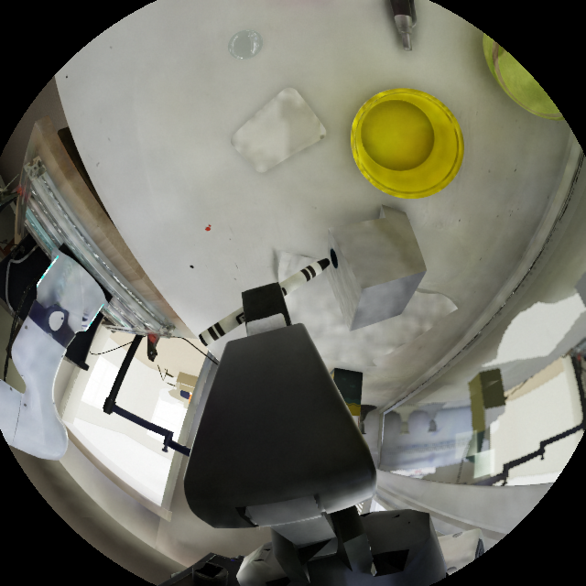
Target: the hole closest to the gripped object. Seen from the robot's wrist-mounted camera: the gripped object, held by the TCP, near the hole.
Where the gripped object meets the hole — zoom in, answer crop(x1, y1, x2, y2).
crop(270, 210, 370, 310)
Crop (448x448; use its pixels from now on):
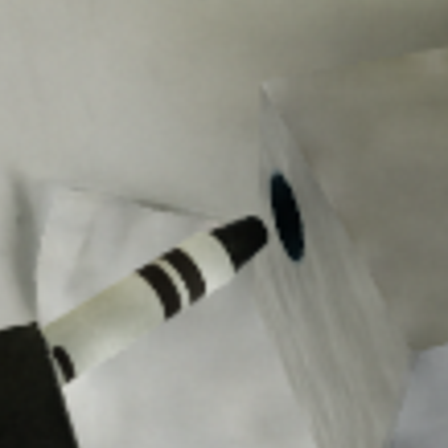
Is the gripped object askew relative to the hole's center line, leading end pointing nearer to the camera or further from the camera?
further
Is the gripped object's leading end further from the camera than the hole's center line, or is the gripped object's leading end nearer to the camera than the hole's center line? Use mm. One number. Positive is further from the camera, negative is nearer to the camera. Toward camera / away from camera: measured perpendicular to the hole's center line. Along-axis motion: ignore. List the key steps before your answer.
Leading end at (260, 227), hole at (286, 217)
Gap along the axis ≈ 2.5 mm
Pushed straight in, it lands at (277, 223)
Its miss has a component of 10.3 px further from the camera
Scale that way ≈ 2.01 px/mm
Offset = 10.3 / 2.01 = 5.1 mm
=> 5.1
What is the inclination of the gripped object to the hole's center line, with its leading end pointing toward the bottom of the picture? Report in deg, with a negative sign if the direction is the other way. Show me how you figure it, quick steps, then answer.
Leading end at (260, 227)
30 mm back along its center line: (87, 335)
If it were straight, that would be at (52, 279)
The difference has a component of 60.8 px toward the bottom of the picture
At about 7.49 px/mm, that's 60.8 / 7.49 = 8.1 mm
Its tail end leans asin(8.1 / 30) = 16° that way, so its leading end points toward the top of the picture
=> -16
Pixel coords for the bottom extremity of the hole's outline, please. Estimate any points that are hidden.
(297, 262)
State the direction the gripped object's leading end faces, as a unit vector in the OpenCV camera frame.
[0.80, -0.52, 0.31]
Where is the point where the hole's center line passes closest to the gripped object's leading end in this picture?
(269, 221)
